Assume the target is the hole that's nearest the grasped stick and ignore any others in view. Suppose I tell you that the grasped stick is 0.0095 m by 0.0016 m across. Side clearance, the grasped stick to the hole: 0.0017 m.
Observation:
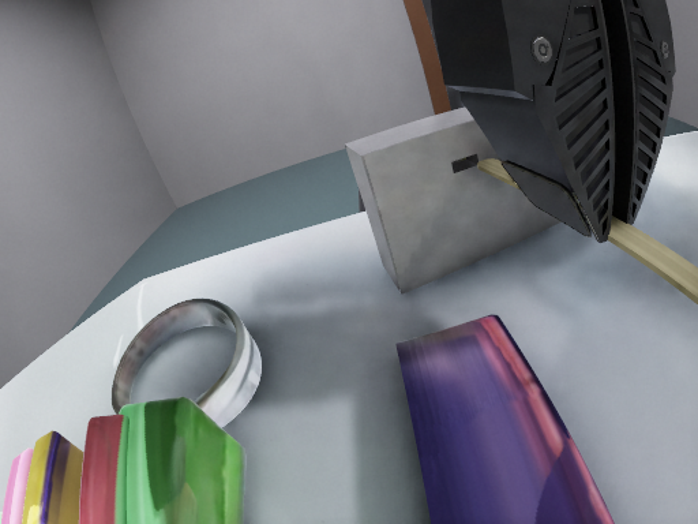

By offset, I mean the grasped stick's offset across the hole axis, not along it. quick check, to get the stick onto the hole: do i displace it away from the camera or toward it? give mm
toward the camera, 5 mm
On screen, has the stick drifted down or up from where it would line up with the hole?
Up
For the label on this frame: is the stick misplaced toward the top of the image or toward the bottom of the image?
Top
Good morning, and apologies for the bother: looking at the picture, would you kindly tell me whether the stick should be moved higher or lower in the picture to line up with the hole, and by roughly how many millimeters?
Lower, by 3 mm
